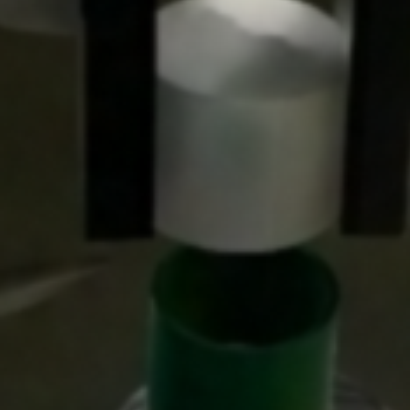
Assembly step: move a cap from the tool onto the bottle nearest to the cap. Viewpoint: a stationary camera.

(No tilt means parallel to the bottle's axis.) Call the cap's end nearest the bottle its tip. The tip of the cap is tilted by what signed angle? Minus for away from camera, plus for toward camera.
+6°

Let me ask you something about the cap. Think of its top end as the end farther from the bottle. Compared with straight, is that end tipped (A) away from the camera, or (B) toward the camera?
A

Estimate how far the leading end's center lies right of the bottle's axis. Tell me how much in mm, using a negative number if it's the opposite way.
-1.5

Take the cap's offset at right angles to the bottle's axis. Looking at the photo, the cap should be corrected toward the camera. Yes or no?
Yes

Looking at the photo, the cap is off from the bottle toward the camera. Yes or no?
No
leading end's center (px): (236,192)
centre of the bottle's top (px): (245,290)
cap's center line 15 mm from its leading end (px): (243,73)
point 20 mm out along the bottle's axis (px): (253,147)
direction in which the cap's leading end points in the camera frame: [-0.04, 0.83, 0.55]
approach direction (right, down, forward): [-0.03, 0.77, 0.64]
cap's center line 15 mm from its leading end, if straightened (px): (242,82)
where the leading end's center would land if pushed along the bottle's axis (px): (231,278)
